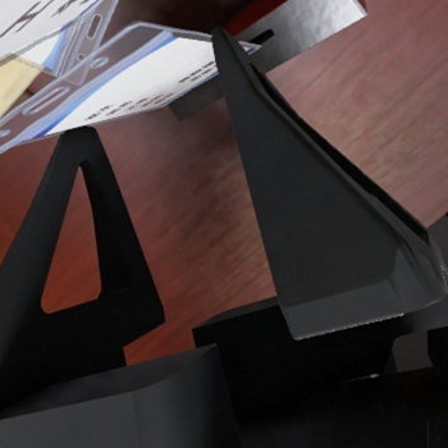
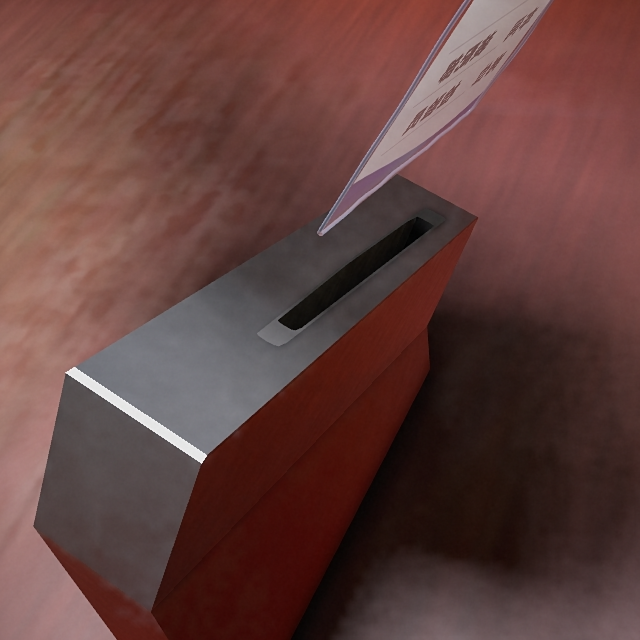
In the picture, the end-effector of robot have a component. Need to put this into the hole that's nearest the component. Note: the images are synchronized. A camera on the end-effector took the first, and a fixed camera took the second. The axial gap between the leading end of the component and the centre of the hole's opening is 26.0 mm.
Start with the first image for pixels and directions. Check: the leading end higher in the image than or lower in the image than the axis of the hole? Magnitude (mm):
0 mm

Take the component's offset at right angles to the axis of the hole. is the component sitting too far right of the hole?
yes

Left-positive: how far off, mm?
-1 mm

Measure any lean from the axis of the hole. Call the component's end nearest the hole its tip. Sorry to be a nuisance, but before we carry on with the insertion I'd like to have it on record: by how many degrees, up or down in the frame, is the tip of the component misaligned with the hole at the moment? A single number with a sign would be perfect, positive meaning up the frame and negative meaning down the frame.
-19°
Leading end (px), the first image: [208, 78]
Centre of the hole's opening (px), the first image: [223, 63]
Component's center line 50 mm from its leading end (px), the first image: [165, 84]
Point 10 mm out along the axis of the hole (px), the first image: [217, 68]
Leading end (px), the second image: [400, 168]
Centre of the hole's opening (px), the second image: [364, 265]
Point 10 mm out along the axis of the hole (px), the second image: [378, 230]
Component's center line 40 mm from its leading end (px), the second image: [499, 27]
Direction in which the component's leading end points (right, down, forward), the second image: [-0.40, 0.55, 0.74]
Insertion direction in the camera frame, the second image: [-0.31, 0.78, 0.54]
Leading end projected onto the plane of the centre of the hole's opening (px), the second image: [361, 264]
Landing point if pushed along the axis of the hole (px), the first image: [224, 63]

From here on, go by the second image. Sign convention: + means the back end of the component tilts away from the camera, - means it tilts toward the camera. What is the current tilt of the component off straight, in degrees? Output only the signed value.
-15

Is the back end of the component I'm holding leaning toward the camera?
Yes.
